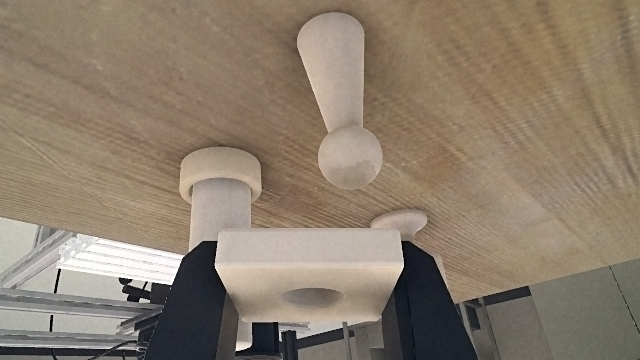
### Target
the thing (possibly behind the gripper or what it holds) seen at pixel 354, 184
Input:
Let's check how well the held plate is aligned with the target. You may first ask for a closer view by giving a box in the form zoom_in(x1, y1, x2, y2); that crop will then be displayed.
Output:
zoom_in(150, 80, 430, 360)
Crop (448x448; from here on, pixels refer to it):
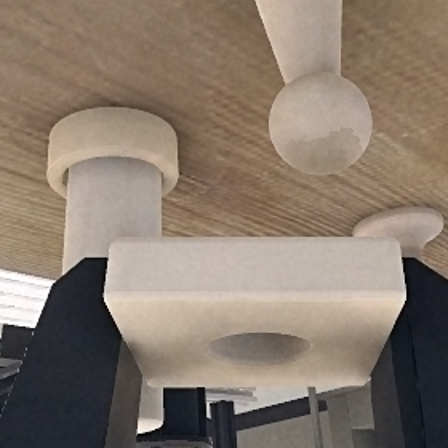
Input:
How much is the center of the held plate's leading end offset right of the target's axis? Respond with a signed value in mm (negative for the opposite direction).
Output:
-16
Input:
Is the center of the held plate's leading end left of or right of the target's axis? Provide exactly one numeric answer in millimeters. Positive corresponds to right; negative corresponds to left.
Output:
-16
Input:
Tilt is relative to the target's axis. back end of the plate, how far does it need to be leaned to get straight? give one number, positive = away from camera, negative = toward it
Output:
+5°
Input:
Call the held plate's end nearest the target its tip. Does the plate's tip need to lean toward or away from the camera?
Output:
It needs to lean toward the camera.
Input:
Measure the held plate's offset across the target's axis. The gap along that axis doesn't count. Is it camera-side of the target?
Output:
No.
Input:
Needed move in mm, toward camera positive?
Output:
3 mm
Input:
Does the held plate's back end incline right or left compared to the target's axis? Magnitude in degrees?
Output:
left, 5°
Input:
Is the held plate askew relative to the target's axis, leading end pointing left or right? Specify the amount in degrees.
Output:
right, 5°
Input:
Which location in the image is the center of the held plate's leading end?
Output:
(256, 293)
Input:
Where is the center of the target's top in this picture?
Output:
(327, 167)
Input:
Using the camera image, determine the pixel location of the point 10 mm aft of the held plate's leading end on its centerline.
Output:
(257, 349)
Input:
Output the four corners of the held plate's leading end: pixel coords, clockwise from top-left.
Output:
(108, 234), (401, 231), (362, 335), (151, 337)
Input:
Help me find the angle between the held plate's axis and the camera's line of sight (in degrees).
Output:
68°
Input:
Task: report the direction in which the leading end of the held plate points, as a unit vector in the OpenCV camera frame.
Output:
[-0.02, -0.83, 0.55]
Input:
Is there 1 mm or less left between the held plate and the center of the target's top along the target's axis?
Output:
no
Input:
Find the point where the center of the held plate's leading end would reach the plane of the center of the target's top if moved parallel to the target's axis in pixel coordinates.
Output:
(246, 184)
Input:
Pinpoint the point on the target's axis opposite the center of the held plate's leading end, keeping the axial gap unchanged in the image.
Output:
(345, 277)
